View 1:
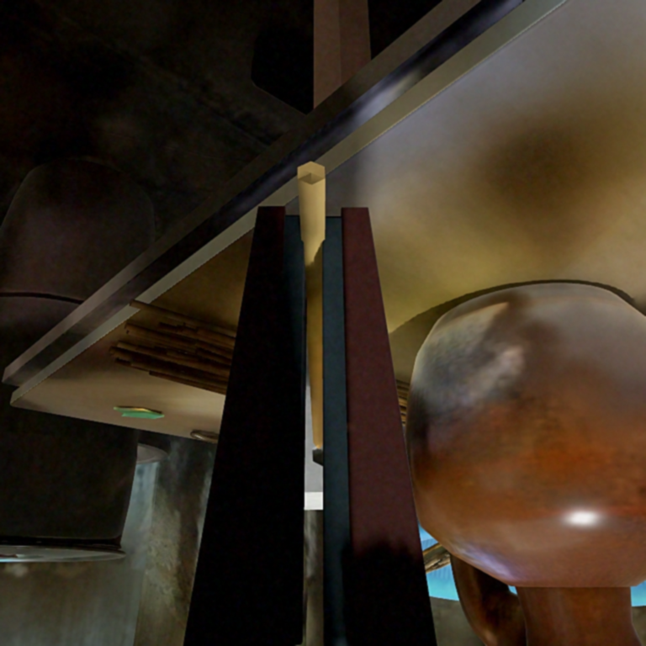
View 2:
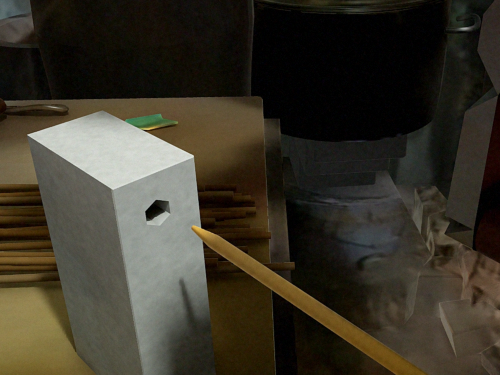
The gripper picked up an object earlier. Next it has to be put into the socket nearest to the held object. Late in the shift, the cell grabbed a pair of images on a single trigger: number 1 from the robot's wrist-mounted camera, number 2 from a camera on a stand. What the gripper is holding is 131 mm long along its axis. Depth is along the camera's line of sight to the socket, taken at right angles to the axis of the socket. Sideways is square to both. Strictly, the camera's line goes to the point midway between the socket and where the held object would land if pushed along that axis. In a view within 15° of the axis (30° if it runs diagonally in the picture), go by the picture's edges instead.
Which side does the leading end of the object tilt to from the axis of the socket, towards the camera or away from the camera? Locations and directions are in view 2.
Towards

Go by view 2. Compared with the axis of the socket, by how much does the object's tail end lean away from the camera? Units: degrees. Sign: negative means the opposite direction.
4

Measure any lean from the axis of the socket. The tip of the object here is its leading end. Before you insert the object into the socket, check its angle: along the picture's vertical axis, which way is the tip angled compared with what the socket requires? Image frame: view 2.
Up

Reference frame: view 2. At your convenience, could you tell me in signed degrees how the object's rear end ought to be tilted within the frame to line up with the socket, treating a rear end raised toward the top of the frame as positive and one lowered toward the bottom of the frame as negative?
+2°

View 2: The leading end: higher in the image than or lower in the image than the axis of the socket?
Higher

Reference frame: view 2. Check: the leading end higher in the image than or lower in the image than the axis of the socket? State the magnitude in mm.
Higher, 1.8 mm

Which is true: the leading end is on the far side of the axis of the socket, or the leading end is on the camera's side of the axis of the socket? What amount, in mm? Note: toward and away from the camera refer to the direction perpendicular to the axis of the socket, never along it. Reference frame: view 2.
Far side, 1.3 mm

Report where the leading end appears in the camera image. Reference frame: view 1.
x=318, y=446

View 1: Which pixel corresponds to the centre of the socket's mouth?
x=324, y=454

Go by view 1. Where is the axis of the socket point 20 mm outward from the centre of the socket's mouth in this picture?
x=325, y=442

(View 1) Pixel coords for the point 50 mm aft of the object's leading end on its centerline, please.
x=317, y=394

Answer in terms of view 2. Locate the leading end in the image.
x=193, y=227

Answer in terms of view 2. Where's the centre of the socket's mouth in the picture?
x=157, y=212

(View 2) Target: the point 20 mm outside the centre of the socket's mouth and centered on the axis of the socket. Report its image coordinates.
x=197, y=237

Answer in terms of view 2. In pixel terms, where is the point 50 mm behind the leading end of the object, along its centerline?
x=321, y=313

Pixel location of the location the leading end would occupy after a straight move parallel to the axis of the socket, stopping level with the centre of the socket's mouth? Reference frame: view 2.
x=163, y=209

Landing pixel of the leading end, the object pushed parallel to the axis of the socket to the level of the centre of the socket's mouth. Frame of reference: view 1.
x=318, y=455
